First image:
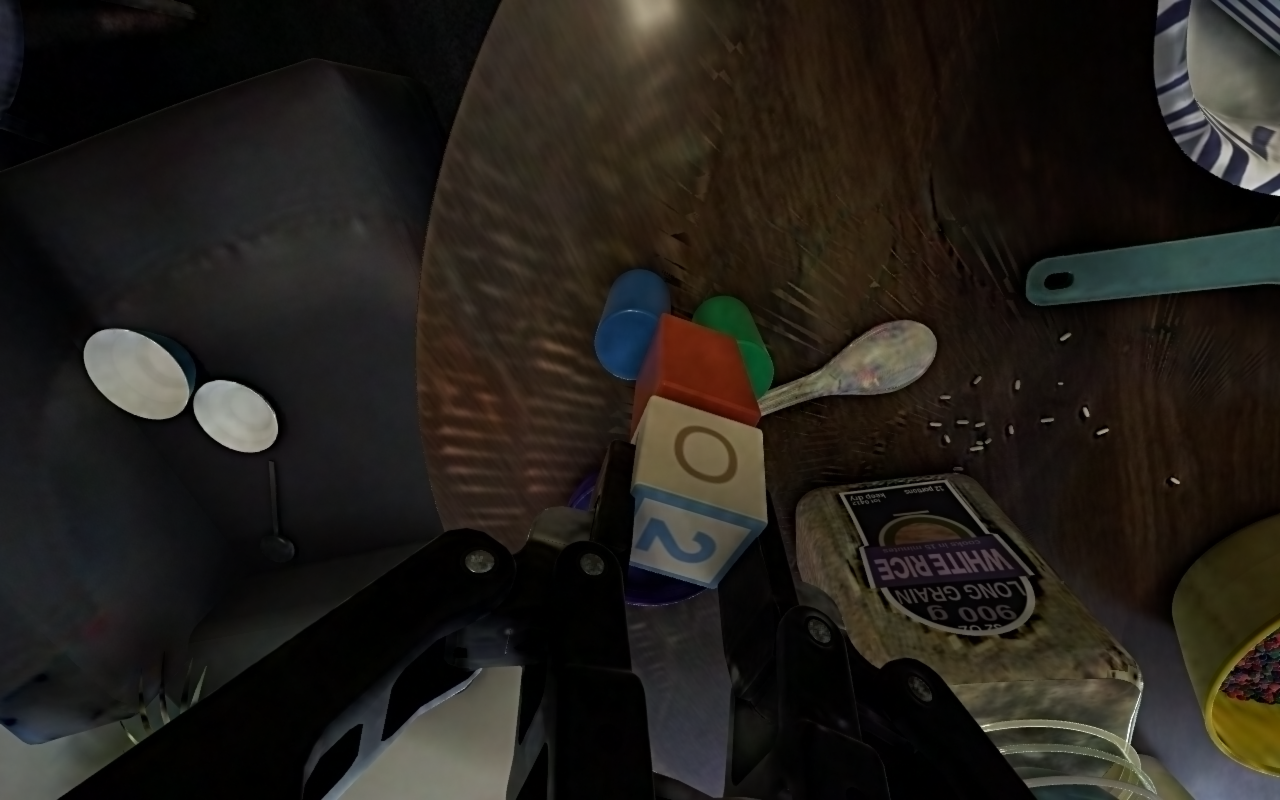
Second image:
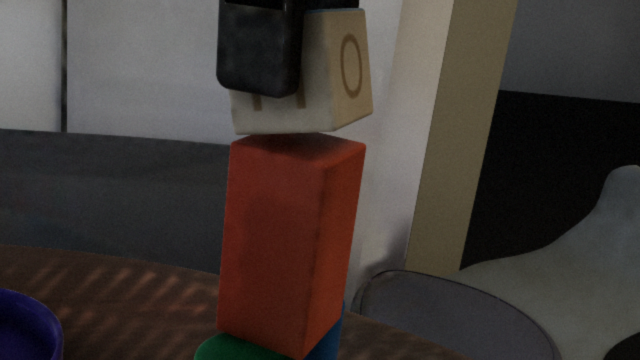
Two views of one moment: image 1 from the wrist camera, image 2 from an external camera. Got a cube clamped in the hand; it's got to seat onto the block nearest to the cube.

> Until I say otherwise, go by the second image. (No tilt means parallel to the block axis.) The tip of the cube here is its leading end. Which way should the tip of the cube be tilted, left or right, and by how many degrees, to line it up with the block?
Left, 13 degrees
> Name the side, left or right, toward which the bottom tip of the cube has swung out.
right
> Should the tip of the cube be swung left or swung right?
It should be swung left.
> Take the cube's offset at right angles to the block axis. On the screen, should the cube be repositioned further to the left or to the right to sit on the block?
It should be repositioned further to the left.
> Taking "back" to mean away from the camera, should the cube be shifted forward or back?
forward
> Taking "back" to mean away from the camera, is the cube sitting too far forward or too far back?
too far back
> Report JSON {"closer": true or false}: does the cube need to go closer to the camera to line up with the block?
{"closer": true}
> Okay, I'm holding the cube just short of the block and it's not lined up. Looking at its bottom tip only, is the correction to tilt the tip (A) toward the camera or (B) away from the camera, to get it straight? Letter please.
B
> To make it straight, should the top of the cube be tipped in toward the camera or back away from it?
It should be tipped 7 degrees in toward the camera.
